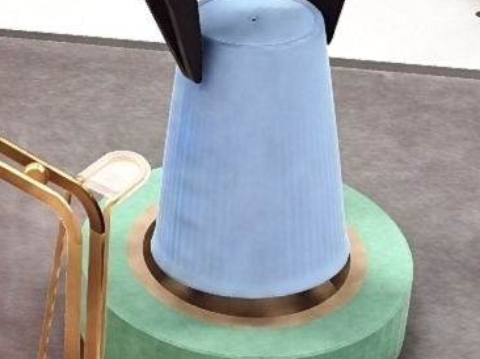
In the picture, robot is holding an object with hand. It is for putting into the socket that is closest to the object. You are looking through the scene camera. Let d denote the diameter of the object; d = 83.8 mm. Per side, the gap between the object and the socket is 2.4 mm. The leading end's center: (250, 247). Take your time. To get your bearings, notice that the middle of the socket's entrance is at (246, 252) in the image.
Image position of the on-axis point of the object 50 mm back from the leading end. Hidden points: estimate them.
(252, 142)
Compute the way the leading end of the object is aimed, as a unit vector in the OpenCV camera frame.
[-0.02, 0.87, 0.50]
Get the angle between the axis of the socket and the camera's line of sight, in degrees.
53.3°
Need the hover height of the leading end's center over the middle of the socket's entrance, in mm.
6 mm
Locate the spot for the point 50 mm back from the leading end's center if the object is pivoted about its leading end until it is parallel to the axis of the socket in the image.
(260, 150)
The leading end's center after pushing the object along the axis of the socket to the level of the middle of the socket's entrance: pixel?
(249, 258)
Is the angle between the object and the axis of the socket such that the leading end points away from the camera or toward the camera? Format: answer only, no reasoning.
toward
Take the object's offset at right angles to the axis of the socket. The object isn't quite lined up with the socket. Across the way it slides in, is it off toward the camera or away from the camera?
toward
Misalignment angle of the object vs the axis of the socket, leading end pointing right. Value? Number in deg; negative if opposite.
+4.3
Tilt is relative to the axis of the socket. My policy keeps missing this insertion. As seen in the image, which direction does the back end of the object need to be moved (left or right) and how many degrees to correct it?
Right, 4.3 degrees
